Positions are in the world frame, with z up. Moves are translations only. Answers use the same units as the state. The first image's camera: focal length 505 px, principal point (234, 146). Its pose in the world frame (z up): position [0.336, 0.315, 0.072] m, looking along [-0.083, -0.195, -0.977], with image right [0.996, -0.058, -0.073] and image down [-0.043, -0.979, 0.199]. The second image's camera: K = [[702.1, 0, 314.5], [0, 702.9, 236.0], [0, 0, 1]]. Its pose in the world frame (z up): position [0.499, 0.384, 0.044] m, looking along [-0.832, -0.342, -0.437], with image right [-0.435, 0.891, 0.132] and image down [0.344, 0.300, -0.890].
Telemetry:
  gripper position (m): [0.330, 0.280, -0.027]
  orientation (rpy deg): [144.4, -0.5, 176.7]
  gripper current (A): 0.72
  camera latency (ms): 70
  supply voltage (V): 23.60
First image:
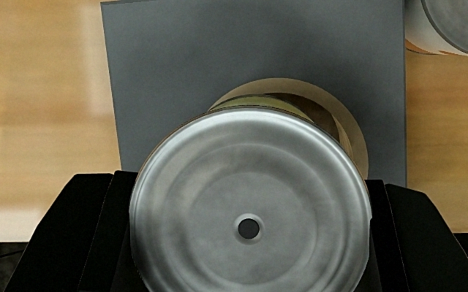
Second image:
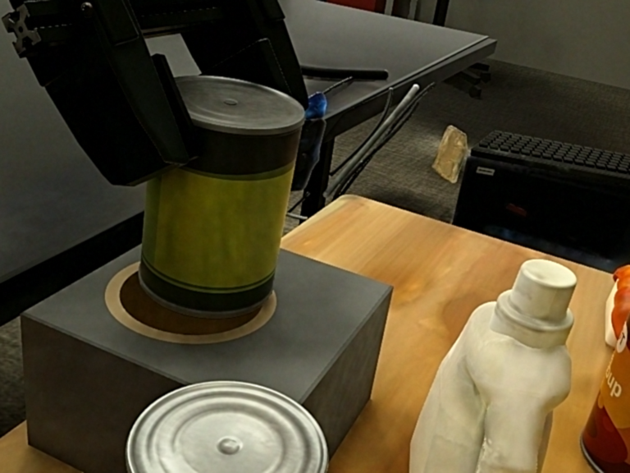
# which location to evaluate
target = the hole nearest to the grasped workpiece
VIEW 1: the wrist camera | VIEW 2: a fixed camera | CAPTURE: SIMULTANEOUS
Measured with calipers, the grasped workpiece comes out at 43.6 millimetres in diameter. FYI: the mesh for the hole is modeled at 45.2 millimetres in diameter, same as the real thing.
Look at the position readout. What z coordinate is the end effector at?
-0.027
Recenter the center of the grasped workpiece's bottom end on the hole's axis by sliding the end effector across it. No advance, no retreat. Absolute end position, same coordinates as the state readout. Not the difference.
[0.336, 0.279, -0.027]
